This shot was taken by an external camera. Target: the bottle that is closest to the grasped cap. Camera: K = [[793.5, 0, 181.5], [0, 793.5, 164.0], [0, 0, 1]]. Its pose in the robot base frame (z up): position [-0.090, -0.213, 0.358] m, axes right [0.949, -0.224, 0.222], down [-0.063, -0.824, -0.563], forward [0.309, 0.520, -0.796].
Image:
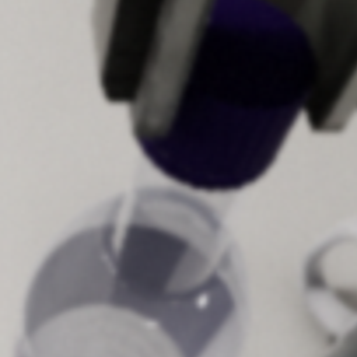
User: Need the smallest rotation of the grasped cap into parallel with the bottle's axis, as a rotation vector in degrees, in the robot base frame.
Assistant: [1, -1, 0]
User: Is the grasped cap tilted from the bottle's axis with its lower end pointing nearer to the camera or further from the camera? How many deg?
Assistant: Nearer, 1°
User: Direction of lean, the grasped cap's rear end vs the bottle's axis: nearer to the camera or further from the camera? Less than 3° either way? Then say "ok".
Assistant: ok
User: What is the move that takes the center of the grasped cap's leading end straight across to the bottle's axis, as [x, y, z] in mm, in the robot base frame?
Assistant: [-1.5, -5.6, 0.0]
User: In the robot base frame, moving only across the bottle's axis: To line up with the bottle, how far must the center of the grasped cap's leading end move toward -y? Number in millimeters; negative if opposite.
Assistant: 6
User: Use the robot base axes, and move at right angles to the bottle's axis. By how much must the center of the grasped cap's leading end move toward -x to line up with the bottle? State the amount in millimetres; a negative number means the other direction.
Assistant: 2
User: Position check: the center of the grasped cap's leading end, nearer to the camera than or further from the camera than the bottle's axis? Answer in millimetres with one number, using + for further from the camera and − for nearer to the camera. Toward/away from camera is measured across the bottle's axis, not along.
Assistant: 6
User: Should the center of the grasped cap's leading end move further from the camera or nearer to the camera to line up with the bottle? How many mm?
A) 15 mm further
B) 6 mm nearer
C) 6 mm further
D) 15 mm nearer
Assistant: B
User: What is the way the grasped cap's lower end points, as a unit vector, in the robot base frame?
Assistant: [-0.01, -0.01, -1.00]
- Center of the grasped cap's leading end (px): (204, 131)
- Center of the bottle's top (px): (168, 240)
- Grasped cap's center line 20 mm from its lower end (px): (232, 64)
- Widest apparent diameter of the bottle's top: 134 px
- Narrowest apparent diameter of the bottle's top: 113 px
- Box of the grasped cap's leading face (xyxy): [131, 75, 275, 193]
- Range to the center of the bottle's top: 18.4 cm
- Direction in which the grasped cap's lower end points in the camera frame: [-0.23, 0.58, 0.79]
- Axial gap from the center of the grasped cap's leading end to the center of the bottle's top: 34 mm
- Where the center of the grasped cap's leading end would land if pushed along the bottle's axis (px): (169, 218)
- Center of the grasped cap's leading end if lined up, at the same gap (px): (204, 154)
